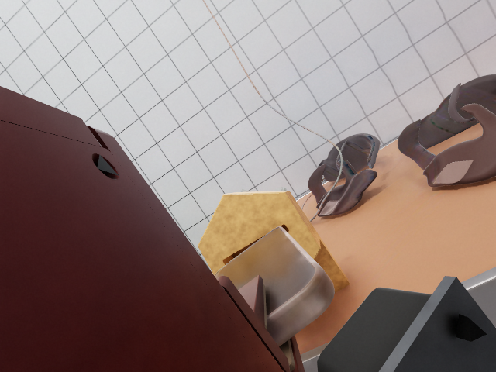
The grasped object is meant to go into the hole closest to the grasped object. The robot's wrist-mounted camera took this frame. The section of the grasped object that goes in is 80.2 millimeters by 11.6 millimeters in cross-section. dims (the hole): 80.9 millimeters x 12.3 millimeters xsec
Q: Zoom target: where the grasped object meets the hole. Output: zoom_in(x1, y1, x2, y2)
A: zoom_in(190, 170, 330, 310)
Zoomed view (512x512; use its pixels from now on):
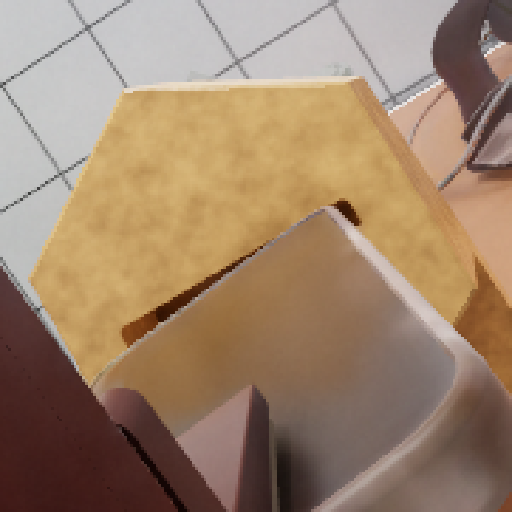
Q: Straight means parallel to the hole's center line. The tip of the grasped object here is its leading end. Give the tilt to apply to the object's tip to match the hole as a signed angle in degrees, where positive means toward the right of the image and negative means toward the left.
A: +13°
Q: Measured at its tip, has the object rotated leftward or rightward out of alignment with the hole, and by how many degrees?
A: Leftward, 13°
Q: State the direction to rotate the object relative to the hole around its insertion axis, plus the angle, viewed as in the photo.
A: clockwise, 5°
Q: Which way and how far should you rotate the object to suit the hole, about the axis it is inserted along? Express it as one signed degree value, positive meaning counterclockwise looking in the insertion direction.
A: -5°
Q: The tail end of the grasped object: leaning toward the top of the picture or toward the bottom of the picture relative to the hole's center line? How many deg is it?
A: Up, 3°
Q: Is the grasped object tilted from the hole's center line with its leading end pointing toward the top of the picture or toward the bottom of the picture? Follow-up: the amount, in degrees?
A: Down, 3°
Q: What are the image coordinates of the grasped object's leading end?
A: [222, 302]
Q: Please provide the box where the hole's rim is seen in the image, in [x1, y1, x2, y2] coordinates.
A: [118, 196, 369, 366]
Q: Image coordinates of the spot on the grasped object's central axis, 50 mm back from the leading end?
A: [220, 352]
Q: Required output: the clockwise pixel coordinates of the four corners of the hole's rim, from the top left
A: [118, 330], [345, 196], [369, 234], [138, 366]
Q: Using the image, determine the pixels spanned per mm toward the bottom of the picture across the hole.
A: 3.4
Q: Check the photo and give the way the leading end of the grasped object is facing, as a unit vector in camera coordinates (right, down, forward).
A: [0.02, 0.04, 1.00]
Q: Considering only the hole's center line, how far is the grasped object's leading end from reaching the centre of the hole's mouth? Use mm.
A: Hard to tell from this far: roughly 13 to 42 mm. A closer look would help.
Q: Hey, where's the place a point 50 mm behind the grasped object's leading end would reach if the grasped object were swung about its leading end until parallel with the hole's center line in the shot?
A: [169, 362]
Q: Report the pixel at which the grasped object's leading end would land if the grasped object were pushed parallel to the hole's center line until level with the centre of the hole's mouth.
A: [237, 284]
